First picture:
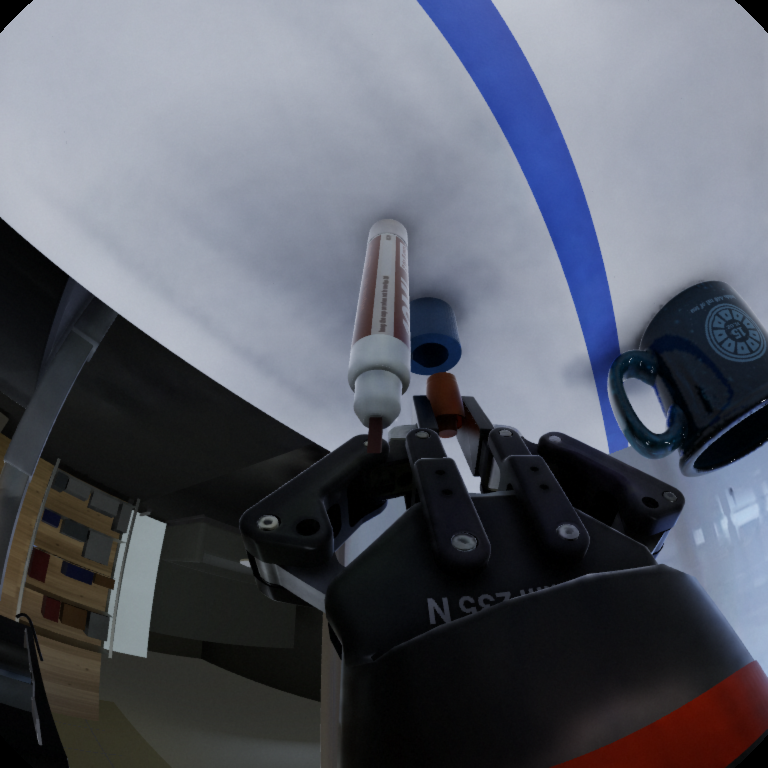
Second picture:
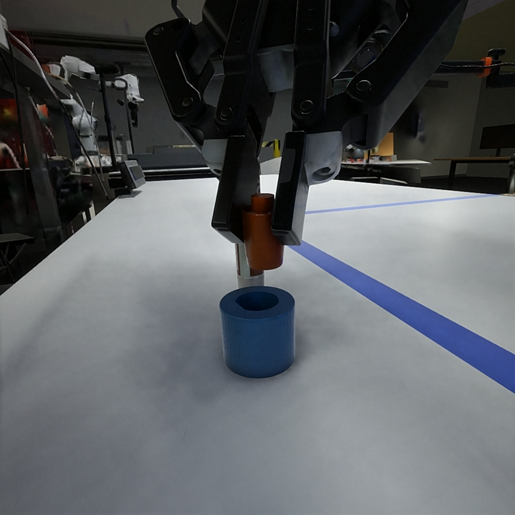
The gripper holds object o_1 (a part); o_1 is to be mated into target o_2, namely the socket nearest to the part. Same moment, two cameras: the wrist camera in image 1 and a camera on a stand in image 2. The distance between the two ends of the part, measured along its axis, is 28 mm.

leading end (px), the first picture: [441, 380]
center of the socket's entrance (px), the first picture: [430, 355]
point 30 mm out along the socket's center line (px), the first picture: [435, 403]
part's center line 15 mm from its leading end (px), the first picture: [444, 407]
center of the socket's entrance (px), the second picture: [257, 300]
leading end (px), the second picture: [265, 263]
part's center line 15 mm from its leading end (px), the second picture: [263, 228]
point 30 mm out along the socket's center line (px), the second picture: [254, 233]
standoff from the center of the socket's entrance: 1.72 cm
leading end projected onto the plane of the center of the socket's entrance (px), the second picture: [266, 300]
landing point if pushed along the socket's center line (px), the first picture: [438, 354]
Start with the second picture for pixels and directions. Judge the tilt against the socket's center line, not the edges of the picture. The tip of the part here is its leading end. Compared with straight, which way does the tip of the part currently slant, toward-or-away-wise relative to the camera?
Away from the camera
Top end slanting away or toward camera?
toward
